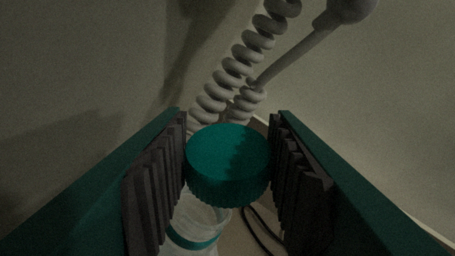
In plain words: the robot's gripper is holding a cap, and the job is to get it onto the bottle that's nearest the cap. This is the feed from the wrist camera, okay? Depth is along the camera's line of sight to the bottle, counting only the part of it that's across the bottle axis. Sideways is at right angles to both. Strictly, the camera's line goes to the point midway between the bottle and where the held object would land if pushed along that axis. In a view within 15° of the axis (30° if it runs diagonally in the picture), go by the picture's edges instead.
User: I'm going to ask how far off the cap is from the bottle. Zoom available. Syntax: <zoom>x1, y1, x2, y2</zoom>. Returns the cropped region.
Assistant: <zoom>110, 56, 310, 256</zoom>
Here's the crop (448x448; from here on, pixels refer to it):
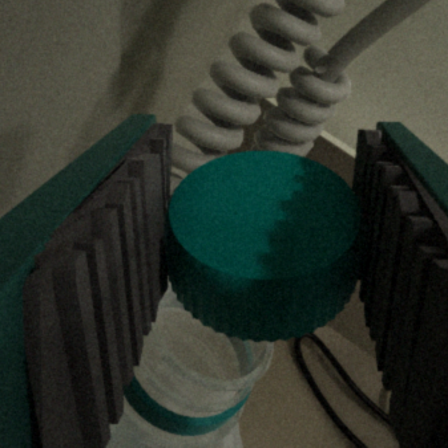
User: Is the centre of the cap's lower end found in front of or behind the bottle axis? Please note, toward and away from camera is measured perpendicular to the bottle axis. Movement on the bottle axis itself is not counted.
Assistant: In front
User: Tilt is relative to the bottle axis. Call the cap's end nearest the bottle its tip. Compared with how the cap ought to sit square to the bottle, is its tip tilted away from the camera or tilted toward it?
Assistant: Away from the camera
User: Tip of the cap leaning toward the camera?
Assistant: No
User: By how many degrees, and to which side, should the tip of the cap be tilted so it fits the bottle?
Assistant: 22° to the left
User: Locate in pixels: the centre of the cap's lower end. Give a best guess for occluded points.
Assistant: x=263, y=257
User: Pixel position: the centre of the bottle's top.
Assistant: x=214, y=319
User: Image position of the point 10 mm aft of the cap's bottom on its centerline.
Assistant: x=264, y=213
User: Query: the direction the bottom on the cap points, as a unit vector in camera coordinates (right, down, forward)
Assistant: [-0.03, 0.81, 0.59]
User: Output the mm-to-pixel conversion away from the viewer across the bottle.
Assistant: 3.9
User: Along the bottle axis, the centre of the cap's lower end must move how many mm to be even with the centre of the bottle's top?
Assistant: 22 mm
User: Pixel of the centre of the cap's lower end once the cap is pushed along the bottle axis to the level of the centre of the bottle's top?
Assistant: x=209, y=331
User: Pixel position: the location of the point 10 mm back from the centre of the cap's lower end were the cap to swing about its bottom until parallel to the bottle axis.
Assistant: x=292, y=216
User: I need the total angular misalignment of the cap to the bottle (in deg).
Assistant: 27
